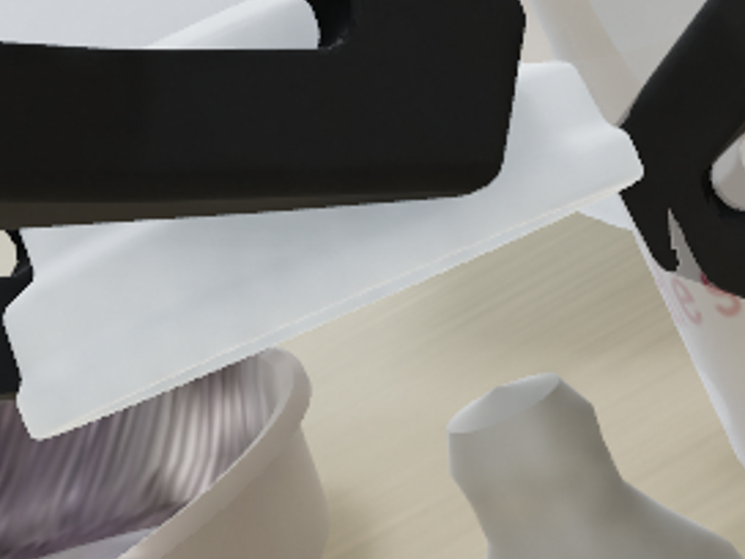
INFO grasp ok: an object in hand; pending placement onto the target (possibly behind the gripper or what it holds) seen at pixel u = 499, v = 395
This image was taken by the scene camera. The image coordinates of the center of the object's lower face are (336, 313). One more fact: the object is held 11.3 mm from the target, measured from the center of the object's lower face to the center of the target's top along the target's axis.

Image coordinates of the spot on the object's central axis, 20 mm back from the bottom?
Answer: (235, 78)
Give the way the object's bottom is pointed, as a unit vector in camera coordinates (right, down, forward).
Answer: [0.40, 0.92, -0.01]
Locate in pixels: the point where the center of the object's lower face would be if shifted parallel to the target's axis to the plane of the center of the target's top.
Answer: (398, 439)
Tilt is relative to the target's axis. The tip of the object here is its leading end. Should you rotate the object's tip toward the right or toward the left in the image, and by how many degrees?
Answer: Toward the right, 2°
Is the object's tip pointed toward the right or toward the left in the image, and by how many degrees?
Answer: Toward the left, 2°
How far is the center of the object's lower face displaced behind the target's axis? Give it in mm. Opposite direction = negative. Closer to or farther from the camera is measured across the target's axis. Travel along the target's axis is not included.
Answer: 1.3
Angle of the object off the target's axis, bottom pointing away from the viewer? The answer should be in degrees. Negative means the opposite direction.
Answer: -13
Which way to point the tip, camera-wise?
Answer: Away from the camera.
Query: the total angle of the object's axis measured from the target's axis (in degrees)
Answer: 14°
